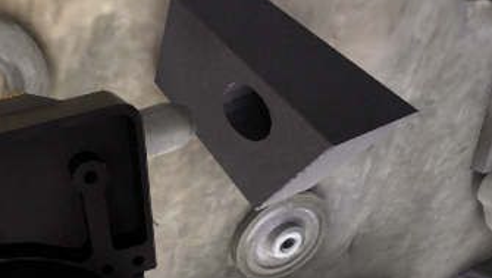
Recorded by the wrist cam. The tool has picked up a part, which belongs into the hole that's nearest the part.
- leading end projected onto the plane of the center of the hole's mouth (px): (228, 102)
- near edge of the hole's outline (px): (266, 104)
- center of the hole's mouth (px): (244, 112)

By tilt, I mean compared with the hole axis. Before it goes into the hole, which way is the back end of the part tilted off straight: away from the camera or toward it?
The back end is tilted 8° toward the camera.

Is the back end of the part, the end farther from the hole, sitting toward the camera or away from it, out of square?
Toward the camera

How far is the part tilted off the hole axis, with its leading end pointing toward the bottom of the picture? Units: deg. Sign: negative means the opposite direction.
4

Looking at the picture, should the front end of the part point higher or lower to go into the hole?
higher

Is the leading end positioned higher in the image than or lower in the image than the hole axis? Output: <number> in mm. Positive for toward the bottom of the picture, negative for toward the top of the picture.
-7.2

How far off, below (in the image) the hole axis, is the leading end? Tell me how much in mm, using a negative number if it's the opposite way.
-7.2
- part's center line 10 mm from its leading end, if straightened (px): (164, 128)
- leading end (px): (183, 121)
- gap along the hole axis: 24.2 mm
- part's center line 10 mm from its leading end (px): (165, 127)

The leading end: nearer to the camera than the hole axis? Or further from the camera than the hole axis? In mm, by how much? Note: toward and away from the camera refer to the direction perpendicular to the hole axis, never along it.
7.7 mm further

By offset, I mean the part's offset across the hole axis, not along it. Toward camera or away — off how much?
7.7 mm away from the camera.
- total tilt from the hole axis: 9 deg
